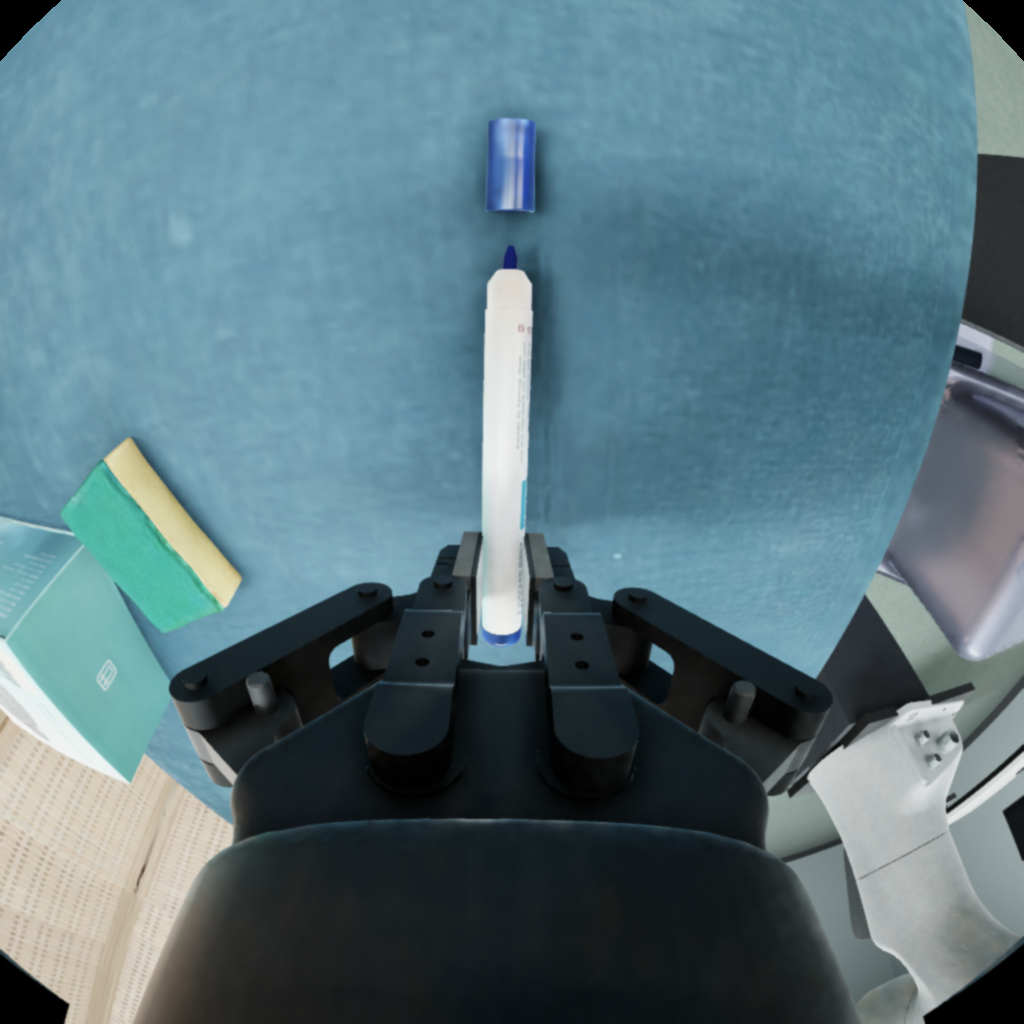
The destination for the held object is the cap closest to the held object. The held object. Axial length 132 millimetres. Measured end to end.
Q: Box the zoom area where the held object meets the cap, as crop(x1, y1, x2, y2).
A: crop(420, 160, 590, 330)
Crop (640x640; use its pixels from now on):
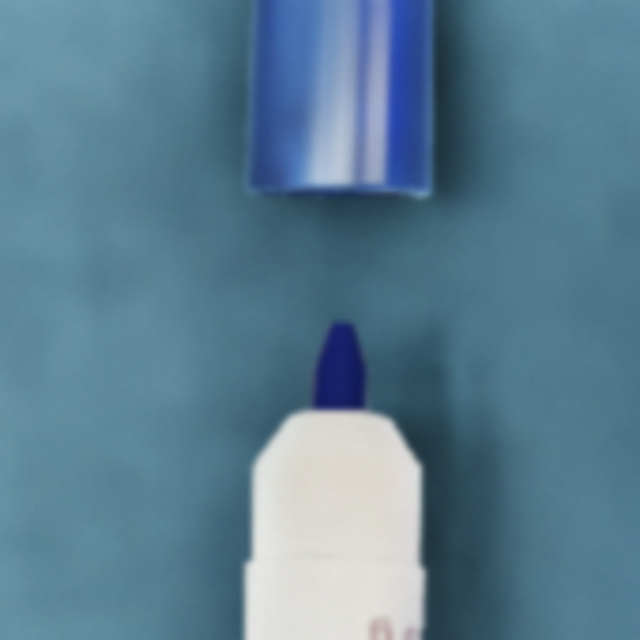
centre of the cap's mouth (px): (338, 193)
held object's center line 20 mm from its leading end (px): (335, 563)
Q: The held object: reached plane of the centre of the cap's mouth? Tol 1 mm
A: no
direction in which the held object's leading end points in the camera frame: [0.03, -0.95, -0.32]
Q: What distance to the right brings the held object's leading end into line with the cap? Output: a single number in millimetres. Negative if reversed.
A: -0.5
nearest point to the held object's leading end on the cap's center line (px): (335, 322)
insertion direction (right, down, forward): [0.02, -0.83, -0.56]
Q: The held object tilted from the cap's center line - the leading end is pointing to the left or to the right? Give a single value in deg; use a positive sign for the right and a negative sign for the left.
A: 1
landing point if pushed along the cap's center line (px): (344, 189)
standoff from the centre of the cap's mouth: 11.3 mm
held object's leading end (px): (342, 325)
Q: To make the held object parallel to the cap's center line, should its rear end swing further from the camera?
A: yes
